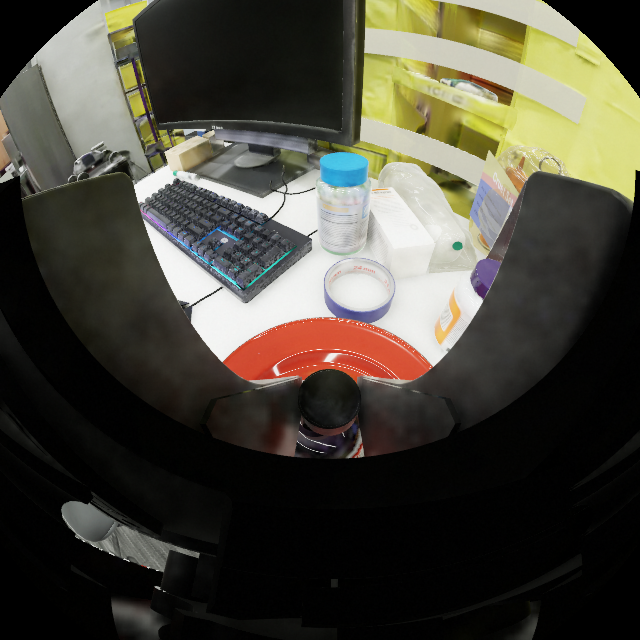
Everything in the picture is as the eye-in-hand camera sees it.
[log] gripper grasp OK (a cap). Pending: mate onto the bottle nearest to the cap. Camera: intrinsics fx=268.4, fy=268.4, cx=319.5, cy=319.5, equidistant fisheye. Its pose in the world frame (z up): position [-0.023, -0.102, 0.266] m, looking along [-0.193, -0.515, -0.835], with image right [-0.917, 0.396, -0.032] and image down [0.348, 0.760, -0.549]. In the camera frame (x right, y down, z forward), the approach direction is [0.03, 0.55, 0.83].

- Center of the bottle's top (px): (315, 415)
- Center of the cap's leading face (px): (329, 408)
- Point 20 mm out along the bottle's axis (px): (312, 404)
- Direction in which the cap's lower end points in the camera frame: [0.03, 0.54, 0.84]
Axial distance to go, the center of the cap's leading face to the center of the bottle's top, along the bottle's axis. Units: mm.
Hard to tell when looking along the axis: probably 0 to 13 mm. A side view would settle it.
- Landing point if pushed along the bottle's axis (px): (329, 410)
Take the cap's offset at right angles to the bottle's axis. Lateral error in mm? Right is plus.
7 mm
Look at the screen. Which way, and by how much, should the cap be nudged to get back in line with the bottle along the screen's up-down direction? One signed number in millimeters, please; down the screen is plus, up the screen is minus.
+2 mm
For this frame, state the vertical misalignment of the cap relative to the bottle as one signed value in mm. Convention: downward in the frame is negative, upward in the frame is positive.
+2 mm
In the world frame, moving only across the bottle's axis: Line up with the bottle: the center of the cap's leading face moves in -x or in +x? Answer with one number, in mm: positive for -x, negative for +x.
-7
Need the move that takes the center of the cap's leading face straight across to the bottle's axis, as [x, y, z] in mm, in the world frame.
[7.4, -0.5, 0.0]
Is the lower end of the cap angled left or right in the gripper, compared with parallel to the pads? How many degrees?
0°
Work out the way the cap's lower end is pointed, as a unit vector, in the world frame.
[0.00, -0.02, -1.00]
